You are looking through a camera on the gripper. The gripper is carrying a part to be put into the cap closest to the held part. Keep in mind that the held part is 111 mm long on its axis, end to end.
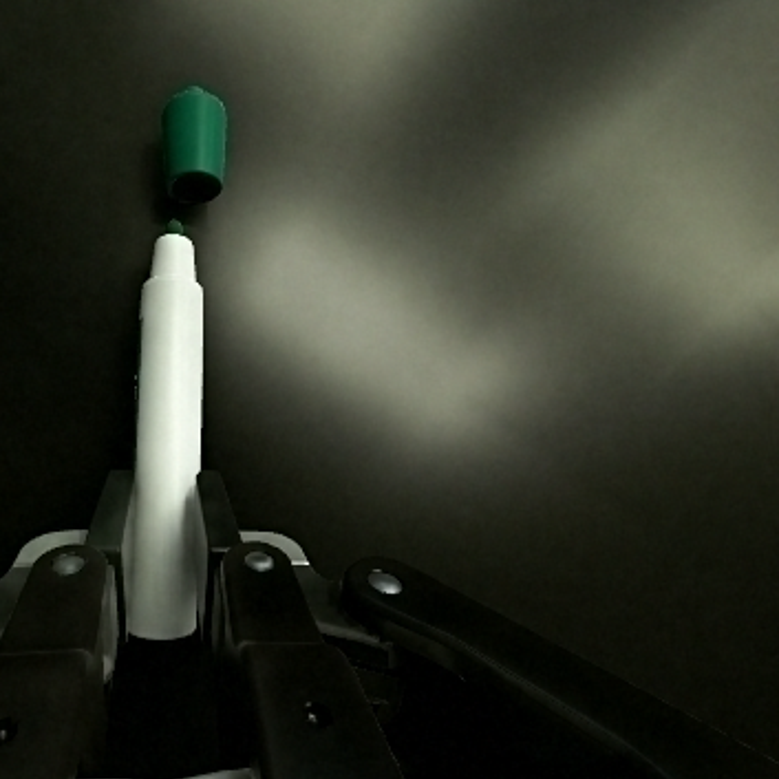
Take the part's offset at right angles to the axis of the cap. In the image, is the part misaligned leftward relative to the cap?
Yes
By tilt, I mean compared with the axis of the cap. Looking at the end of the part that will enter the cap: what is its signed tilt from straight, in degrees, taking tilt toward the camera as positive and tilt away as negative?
-6°
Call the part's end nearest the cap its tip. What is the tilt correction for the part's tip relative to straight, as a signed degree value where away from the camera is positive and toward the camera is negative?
-6°
